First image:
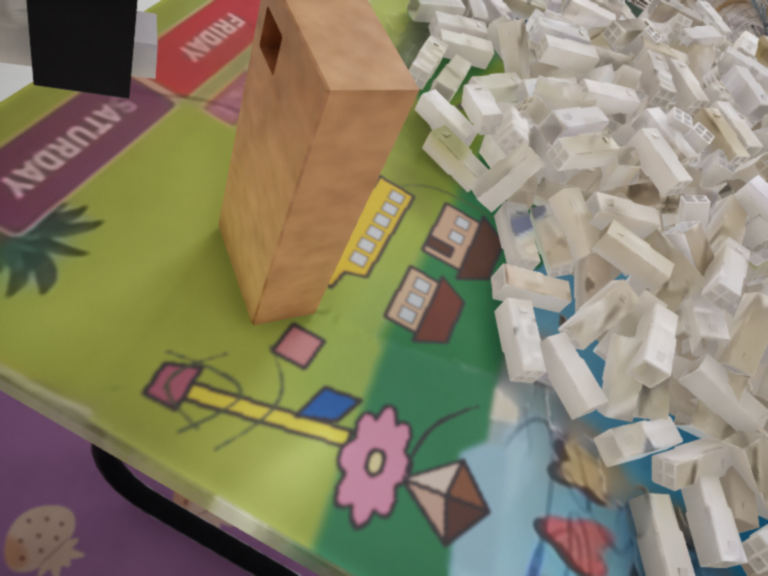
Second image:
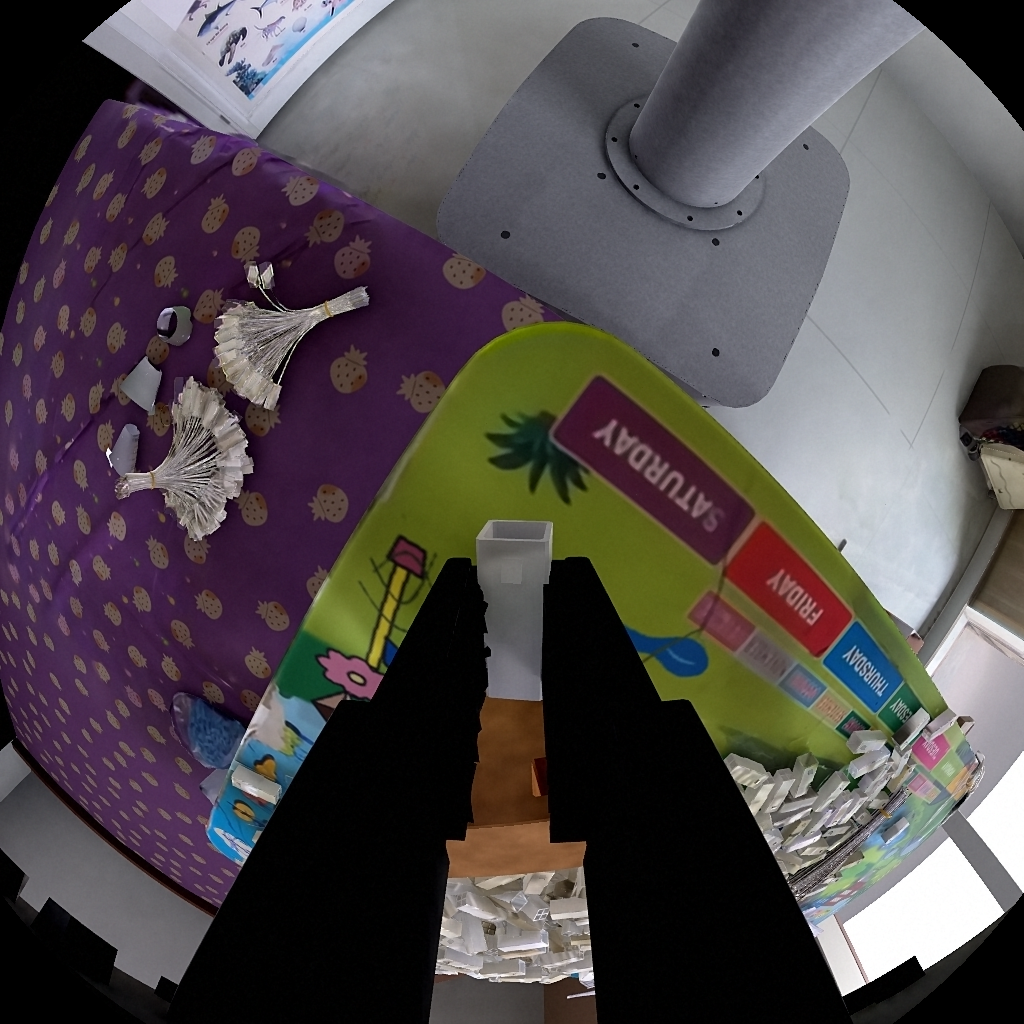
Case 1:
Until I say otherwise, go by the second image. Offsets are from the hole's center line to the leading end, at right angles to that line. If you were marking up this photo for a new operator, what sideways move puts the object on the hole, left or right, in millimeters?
Right, 3 mm
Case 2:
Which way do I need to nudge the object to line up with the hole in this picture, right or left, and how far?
Right, 3 mm
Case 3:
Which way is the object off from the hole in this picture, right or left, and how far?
Left, 3 mm
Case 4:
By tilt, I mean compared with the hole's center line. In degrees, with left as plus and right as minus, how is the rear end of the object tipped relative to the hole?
-11°
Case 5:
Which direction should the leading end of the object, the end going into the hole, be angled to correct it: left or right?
right
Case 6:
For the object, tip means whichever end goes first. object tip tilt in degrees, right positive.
-11
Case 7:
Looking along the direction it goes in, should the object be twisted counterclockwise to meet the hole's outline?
Yes.
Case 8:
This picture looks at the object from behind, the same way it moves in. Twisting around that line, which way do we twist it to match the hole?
Counterclockwise.
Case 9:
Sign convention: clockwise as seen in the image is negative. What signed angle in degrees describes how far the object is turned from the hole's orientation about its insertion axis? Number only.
-8
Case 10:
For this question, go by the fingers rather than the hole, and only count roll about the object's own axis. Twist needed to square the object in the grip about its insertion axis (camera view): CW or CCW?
CCW
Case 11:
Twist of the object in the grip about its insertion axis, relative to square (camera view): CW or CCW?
CW
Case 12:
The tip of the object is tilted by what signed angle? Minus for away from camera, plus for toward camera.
-2°
